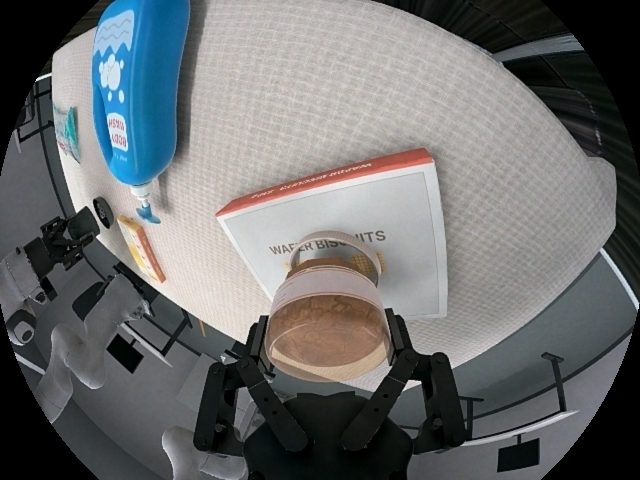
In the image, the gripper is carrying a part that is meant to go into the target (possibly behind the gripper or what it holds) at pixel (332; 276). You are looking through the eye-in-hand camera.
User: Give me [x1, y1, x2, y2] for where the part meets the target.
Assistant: [240, 200, 420, 380]
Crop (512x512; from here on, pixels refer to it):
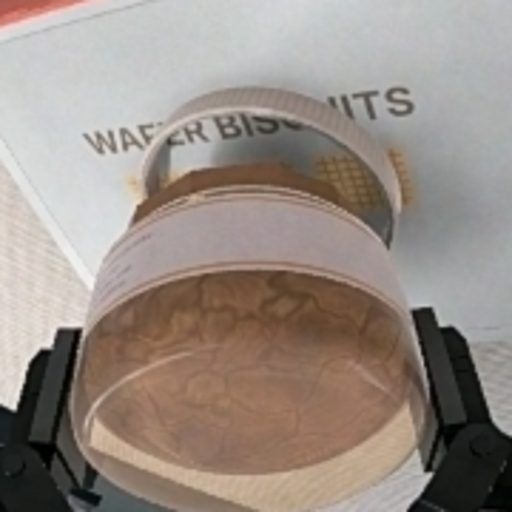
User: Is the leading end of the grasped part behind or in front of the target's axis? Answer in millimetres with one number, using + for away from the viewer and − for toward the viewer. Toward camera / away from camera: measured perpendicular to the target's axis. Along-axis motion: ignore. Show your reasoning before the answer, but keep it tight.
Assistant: Leading end at (246, 269), target at (262, 216)
Gap along the axis ≈ 18.6 mm
Pushed straight in, it lands at (261, 224)
Its miss has a component of 8.6 px away from the viewer
Scale that way ≈ 2.16 px/mm
Offset = 8.6 / 2.16 = 4.0 mm
=> 4.0
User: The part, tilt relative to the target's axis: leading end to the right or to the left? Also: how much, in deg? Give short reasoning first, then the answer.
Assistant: Leading end at (246, 269)
50 mm back along its center line: (249, 409)
If it were straight, that would be at (194, 416)
The difference has a component of 47.7 px to the right
At about 4.13 px/mm, that's 47.7 / 4.13 = 11.5 mm
Its back end leans asin(11.5 / 50) = 13° that way, so its leading end points to the left
=> left, 13 degrees
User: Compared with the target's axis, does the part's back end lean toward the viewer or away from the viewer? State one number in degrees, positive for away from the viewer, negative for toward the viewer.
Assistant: -11
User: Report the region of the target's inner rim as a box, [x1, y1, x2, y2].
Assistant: [145, 115, 386, 294]
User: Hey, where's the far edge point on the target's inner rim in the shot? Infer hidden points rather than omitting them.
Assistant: (239, 286)
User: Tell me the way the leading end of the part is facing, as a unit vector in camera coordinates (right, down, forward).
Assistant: [0.01, -0.48, 0.88]
